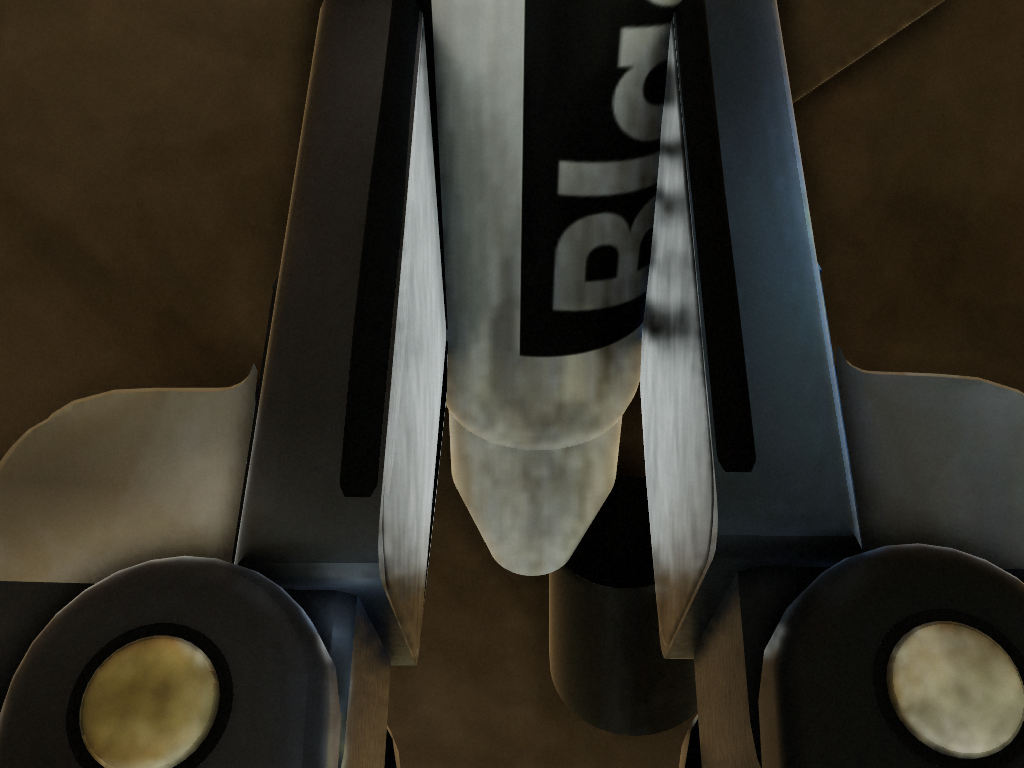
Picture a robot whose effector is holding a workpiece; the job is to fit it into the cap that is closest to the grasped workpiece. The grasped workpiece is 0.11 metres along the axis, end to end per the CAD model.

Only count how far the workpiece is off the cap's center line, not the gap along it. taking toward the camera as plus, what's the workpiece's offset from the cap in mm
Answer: +4.2 mm
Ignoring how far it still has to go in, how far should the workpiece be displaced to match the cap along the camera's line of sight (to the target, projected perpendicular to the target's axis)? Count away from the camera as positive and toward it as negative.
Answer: +4.2 mm
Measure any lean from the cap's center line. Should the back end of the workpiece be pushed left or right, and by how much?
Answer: Left, 7°
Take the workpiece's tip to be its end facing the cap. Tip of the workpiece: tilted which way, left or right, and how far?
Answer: 7° to the left
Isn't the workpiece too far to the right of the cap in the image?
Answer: No
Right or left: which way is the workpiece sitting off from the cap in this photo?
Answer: left
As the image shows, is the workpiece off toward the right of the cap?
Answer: No
